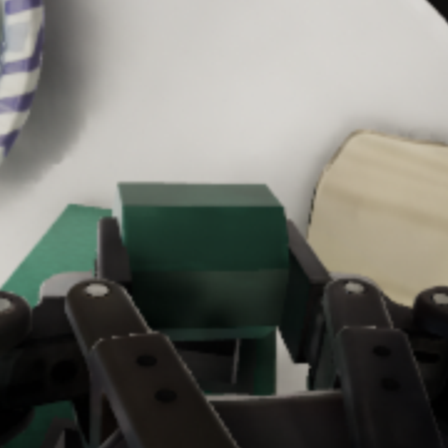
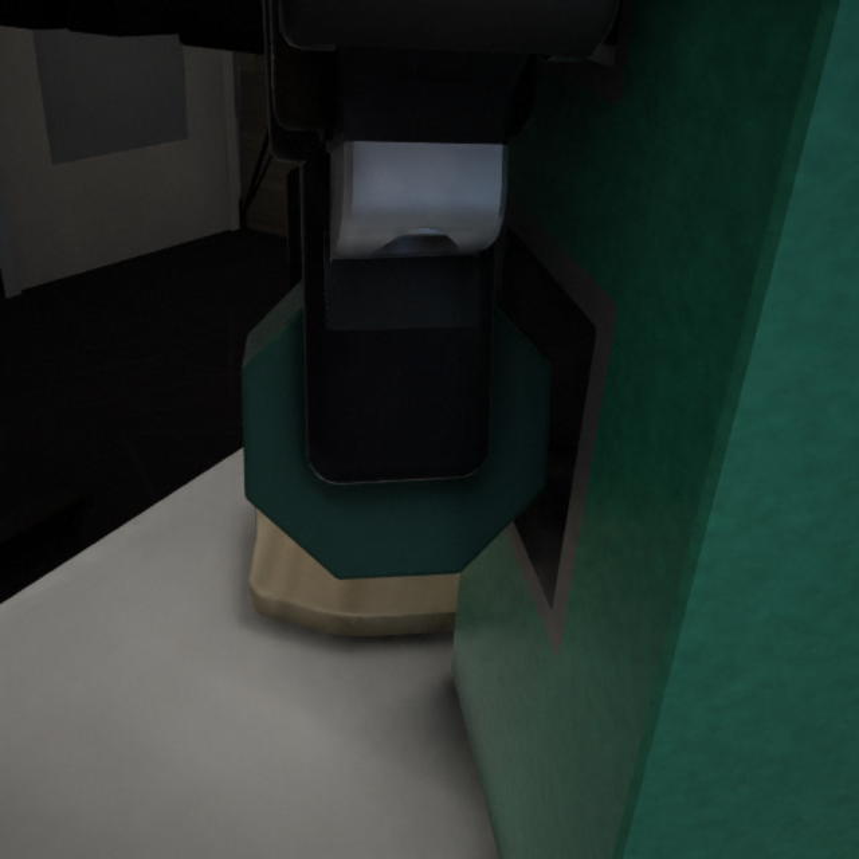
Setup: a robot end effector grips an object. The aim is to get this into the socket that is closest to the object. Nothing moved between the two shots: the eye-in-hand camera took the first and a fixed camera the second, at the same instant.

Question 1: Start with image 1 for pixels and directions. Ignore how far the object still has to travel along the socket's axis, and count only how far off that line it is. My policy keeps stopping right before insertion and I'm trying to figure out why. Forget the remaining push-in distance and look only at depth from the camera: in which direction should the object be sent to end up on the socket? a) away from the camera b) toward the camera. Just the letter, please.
b
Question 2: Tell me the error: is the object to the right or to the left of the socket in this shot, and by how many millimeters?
To the right, 6.2 millimeters
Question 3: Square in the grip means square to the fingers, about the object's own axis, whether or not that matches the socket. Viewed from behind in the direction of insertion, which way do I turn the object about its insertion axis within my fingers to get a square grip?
Clockwise
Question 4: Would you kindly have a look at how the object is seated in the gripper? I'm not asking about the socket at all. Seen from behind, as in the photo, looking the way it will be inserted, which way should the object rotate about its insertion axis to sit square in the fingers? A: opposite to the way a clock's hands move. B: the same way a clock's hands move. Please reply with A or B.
B
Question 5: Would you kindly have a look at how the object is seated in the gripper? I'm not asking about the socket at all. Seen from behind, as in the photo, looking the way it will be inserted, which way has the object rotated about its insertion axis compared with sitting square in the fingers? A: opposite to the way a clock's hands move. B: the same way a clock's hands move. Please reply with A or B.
A
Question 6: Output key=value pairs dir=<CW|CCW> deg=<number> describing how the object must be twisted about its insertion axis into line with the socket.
dir=CW deg=17
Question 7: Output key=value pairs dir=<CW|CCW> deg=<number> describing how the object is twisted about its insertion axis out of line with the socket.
dir=CCW deg=17
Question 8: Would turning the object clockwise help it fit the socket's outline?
Yes.
